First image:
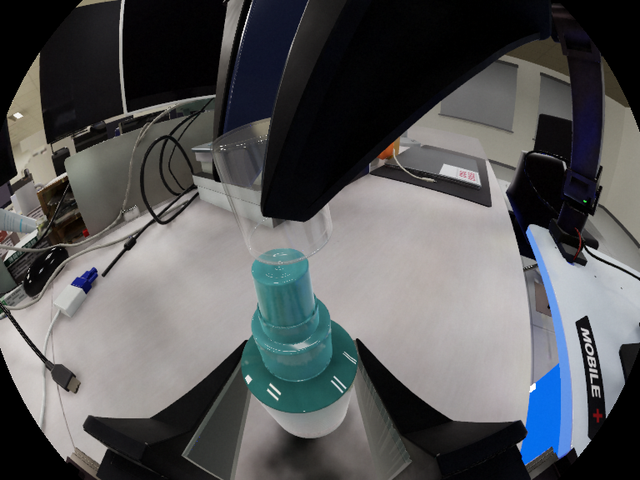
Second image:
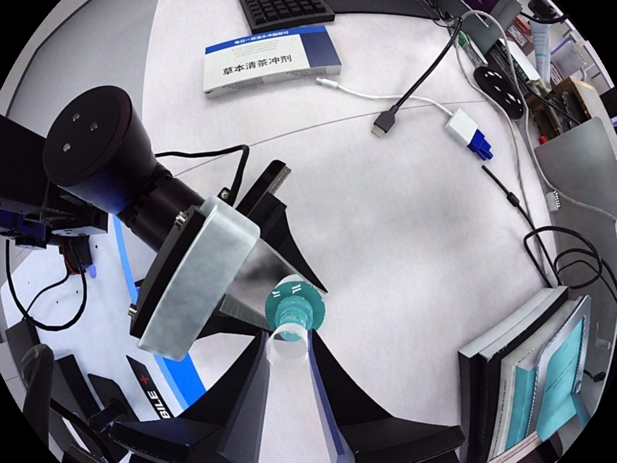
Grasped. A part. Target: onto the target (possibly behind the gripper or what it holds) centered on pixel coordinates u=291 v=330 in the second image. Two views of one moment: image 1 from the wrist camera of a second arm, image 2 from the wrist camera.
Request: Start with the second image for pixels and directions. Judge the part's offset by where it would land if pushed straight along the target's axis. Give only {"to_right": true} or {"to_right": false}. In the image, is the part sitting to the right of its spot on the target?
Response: {"to_right": true}

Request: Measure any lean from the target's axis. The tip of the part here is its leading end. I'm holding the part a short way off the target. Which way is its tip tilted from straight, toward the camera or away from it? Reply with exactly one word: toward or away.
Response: away

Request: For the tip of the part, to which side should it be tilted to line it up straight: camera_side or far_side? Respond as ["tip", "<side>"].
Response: ["tip", "camera_side"]

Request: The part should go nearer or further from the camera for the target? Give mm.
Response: Nearer, 4 mm.

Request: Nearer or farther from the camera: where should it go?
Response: nearer

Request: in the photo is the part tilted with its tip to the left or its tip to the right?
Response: right

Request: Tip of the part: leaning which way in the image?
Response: Right
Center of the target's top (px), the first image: (279,263)
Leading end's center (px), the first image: (289,233)
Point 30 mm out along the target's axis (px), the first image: (263,137)
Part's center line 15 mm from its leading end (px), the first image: (271,175)
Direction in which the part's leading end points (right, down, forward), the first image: [0.16, 0.75, 0.65]
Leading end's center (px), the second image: (291,341)
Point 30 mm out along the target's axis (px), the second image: (288,351)
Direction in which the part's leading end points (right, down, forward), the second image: [0.01, 0.28, 0.96]
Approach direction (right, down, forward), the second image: [-0.01, 0.09, 1.00]
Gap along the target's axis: 7 mm
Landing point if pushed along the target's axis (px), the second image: (292,336)
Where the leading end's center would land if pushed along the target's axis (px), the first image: (291,258)
